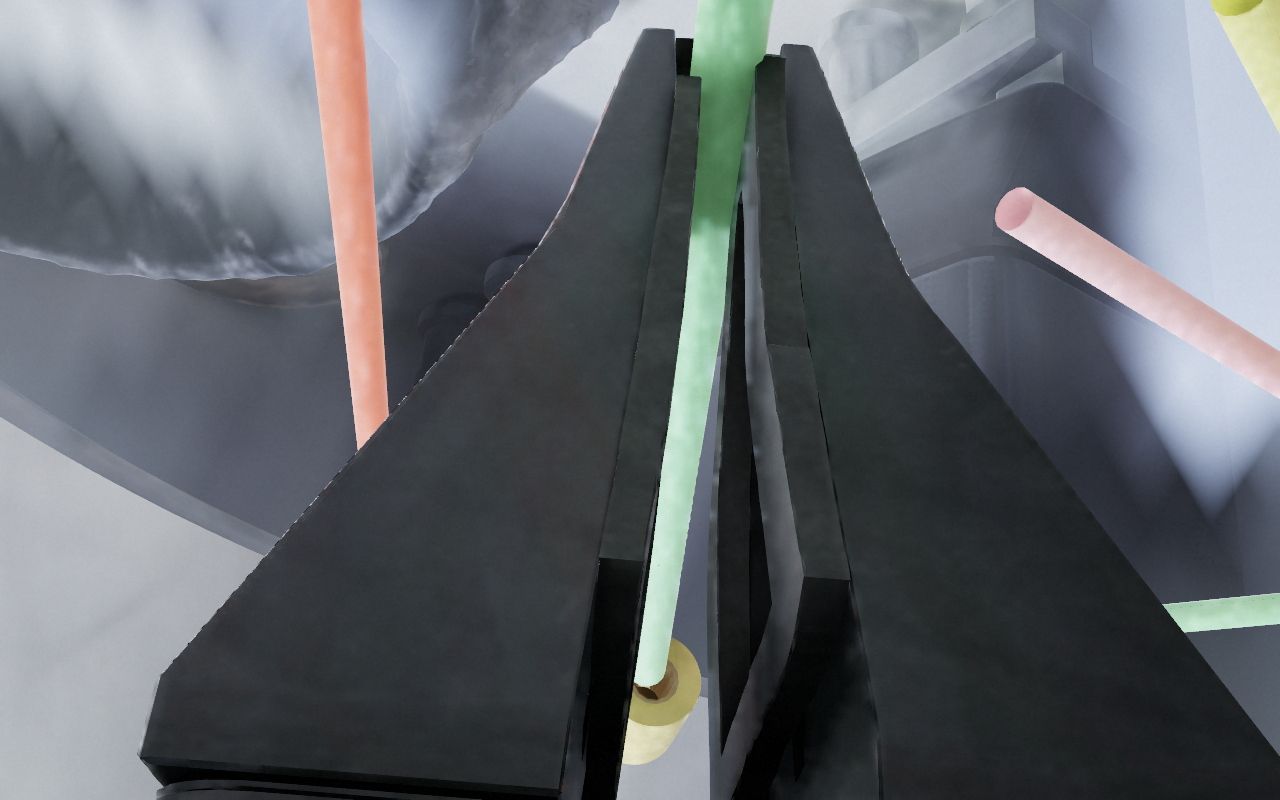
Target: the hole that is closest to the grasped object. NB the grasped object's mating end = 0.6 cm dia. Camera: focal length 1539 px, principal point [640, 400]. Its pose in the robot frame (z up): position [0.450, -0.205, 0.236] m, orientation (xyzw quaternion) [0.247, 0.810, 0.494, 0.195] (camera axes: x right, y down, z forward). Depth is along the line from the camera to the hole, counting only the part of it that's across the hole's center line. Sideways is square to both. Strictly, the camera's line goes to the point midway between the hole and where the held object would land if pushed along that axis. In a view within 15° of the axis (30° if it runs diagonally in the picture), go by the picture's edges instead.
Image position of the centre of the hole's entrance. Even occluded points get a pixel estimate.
[653, 679]
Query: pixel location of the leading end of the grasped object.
[646, 668]
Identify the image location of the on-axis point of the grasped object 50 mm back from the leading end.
[666, 521]
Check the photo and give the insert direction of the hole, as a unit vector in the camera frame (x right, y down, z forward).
[-0.12, 0.42, 0.90]
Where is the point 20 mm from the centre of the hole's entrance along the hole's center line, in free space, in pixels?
[671, 643]
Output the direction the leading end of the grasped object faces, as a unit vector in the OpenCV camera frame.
[-0.05, 0.53, 0.85]
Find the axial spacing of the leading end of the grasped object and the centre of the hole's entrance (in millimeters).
4.8 mm
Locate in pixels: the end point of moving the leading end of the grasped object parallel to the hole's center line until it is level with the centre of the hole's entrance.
[642, 676]
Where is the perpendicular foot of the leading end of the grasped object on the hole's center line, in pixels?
[657, 671]
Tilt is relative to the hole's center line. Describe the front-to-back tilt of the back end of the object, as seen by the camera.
Leaning away from the camera
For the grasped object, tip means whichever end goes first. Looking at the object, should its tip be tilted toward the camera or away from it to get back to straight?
away
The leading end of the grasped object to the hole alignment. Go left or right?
right
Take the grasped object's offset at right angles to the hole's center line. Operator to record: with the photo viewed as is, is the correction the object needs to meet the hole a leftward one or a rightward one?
Rightward
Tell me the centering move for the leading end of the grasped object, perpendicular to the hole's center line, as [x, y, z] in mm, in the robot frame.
[-1.3, 1.3, 0.3]
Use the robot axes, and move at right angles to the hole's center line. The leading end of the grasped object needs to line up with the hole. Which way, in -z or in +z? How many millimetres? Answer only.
+z, 0.3 mm
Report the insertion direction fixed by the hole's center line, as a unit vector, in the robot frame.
[0.69, 0.72, 0.00]
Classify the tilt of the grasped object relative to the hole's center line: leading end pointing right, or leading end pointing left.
right
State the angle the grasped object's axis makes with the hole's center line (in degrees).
7.8 degrees
